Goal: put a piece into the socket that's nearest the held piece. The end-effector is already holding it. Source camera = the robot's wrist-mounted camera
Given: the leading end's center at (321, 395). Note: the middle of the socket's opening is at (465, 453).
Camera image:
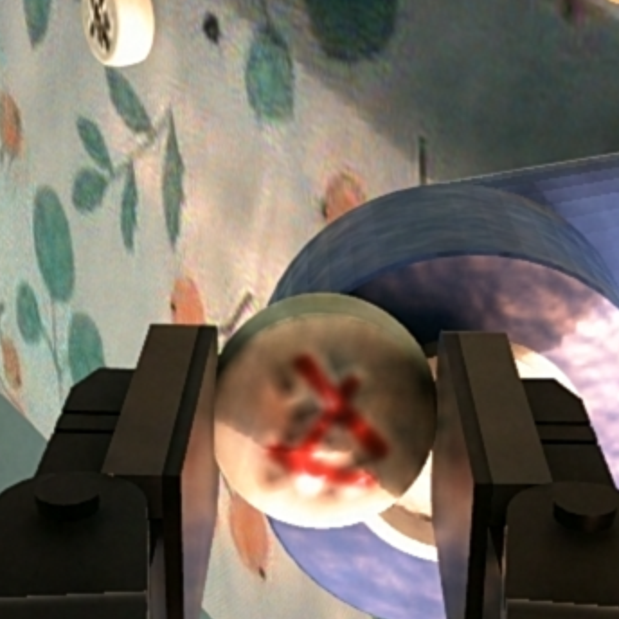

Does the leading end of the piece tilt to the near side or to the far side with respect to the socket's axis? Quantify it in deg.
7° to the far side

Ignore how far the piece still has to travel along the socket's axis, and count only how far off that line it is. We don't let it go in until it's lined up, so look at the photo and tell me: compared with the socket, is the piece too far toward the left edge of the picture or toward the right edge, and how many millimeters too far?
Toward the left edge, 15.2 mm

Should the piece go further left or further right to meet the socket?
right

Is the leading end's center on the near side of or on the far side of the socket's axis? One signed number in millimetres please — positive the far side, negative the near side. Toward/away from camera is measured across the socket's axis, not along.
-13.3

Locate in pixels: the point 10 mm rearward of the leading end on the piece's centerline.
(322, 425)

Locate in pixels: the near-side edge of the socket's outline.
(452, 352)

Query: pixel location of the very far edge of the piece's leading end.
(338, 495)

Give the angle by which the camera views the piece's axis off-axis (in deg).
18

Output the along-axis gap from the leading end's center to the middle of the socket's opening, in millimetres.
6.9

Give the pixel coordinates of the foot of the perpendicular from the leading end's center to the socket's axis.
(472, 480)

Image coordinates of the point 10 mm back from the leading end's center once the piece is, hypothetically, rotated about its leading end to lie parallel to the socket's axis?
(323, 435)

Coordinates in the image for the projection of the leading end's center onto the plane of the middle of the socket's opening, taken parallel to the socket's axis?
(320, 370)
